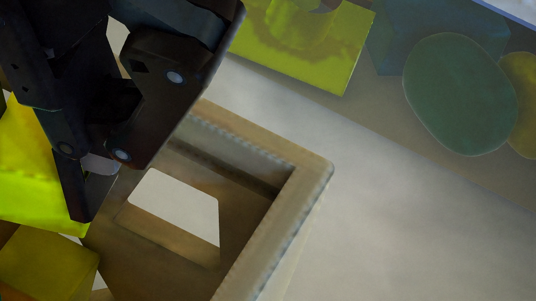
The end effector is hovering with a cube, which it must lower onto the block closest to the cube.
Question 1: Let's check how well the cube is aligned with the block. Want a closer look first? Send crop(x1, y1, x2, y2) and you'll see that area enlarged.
crop(0, 11, 290, 301)
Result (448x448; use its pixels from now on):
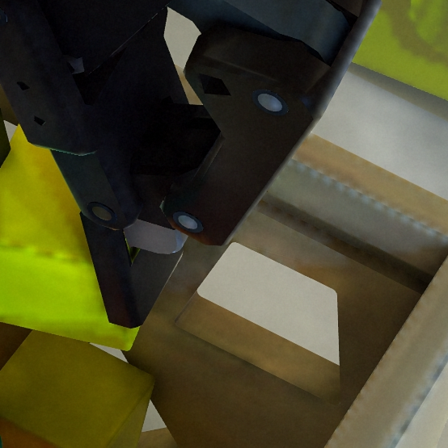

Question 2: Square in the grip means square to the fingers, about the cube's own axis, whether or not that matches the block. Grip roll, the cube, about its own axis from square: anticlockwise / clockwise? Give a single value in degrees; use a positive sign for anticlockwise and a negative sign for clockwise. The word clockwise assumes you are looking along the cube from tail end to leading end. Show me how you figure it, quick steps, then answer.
Across its leading end, its midline runs from [16, 262] to [155, 293]
Square in the fingers, that would run from [20, 256] to [152, 299]
So it's rolled about 6° anticlockwise
So: +6

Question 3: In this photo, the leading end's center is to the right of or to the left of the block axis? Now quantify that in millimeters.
1.6 mm left

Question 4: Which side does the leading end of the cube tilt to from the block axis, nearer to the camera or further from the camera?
Further

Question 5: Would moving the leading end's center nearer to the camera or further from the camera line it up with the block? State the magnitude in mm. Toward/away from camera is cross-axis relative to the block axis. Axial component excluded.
5.0 mm further

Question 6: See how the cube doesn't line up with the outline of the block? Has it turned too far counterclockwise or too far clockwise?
counterclockwise

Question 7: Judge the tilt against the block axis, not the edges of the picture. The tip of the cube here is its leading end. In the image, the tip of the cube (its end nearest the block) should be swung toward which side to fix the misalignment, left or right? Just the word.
left

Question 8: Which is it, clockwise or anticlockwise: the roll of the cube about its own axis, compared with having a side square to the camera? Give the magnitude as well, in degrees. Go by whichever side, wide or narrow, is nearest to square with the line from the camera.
32 degrees clockwise
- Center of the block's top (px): [67, 388]
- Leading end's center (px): [85, 277]
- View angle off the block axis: 41 degrees
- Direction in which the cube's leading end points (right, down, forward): [0.04, 0.59, 0.81]
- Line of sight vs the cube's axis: 36 degrees
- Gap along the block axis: 40.4 mm
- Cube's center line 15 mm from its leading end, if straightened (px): [97, 227]
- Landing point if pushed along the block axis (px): [55, 404]
